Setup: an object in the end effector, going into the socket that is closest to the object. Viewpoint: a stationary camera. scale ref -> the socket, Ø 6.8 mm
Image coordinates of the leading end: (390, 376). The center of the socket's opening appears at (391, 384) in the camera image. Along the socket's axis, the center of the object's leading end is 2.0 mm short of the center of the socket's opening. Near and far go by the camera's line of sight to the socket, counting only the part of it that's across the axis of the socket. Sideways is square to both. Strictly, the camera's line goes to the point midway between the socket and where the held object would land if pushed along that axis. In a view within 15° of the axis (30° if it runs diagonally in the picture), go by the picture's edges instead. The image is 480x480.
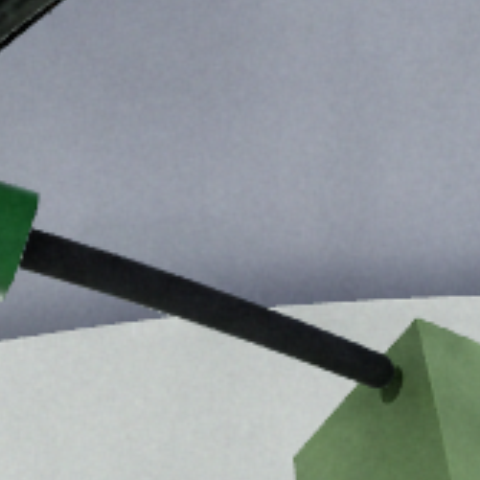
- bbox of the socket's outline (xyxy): [380, 365, 403, 404]
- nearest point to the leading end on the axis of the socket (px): (381, 381)
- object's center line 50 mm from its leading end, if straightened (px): (95, 286)

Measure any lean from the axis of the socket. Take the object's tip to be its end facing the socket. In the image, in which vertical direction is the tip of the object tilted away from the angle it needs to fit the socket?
Down

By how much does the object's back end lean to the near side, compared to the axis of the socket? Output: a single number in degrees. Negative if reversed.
2

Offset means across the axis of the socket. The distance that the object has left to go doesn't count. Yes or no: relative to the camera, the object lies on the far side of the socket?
No

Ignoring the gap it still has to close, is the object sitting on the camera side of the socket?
Yes

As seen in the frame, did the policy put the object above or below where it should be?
Above

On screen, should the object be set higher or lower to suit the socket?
lower
